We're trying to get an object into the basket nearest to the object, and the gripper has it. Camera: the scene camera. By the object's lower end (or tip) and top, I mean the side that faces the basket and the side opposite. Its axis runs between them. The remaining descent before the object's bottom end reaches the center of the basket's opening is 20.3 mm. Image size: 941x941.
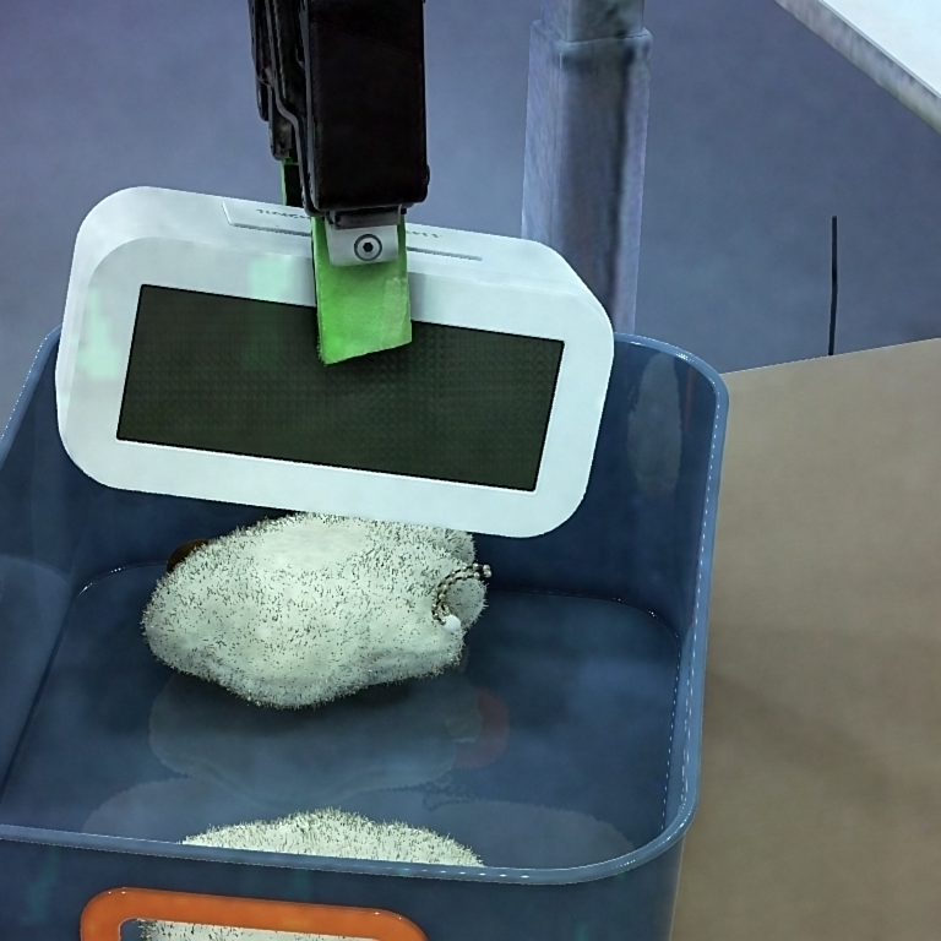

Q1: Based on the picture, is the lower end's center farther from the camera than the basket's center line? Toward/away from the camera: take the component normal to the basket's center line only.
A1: Yes
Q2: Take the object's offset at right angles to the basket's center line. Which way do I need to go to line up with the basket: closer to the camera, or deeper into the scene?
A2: Closer to the camera.
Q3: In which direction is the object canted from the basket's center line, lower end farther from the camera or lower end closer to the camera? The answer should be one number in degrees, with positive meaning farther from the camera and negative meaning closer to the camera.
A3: -11
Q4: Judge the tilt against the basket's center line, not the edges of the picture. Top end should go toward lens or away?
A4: toward
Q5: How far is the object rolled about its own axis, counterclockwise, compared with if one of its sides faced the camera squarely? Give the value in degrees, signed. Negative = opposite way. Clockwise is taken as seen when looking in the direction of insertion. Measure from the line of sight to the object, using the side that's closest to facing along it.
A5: 10
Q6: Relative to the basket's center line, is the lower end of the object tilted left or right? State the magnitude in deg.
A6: 9 degrees left
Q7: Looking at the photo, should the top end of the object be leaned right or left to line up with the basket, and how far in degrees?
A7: Left, 9°
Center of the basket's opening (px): [334, 564]
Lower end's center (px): [307, 489]
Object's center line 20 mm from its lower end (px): [320, 417]
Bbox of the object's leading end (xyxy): [83, 434, 535, 545]
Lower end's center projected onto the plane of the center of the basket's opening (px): [306, 556]
